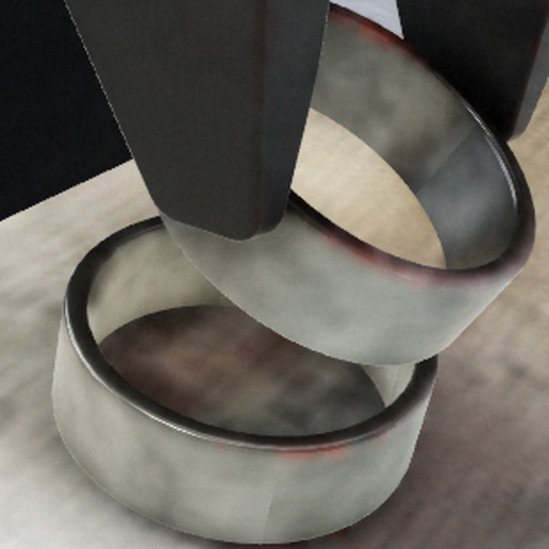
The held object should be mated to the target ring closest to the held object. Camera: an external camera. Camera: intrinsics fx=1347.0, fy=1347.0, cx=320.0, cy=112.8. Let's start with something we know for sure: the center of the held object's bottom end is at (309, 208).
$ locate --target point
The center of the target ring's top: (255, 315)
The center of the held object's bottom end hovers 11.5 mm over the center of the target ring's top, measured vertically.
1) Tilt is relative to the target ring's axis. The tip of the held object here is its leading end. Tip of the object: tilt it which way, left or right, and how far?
21° to the right
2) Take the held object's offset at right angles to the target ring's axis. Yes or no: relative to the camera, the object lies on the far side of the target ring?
Yes
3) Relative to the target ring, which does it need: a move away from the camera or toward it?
toward
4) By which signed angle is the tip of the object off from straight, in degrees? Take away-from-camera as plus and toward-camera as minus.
+5°
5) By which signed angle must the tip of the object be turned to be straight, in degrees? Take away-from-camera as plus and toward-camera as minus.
-5°
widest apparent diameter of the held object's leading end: 389 px
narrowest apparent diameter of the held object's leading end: 220 px
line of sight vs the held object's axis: 56°
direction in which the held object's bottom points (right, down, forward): [-0.52, 0.68, 0.51]
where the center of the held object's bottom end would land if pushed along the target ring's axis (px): (287, 300)
